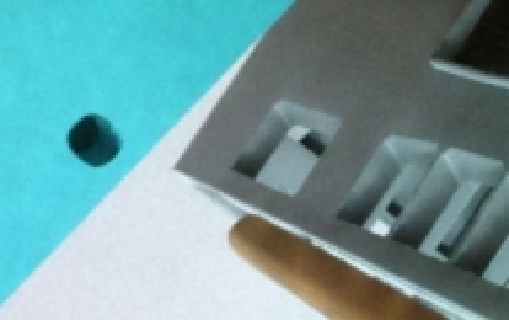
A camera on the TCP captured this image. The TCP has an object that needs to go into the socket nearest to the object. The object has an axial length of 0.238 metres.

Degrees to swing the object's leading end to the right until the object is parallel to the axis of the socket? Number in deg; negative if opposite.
-0.7
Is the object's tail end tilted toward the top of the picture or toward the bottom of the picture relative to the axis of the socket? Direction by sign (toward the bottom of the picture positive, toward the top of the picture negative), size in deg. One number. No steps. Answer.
1.1
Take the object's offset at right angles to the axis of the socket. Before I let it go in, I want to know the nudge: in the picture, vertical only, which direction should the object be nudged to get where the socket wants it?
Up
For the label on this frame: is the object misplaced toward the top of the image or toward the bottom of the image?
Bottom
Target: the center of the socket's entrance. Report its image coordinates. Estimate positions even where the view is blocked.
(95, 140)
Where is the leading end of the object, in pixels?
(249, 237)
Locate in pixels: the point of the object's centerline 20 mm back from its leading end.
(295, 264)
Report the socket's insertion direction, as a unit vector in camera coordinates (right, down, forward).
[-0.52, -0.21, 0.82]
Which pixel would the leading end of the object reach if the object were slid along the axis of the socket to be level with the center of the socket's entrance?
(107, 162)
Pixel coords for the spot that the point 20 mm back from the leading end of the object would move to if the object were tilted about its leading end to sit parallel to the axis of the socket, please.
(297, 262)
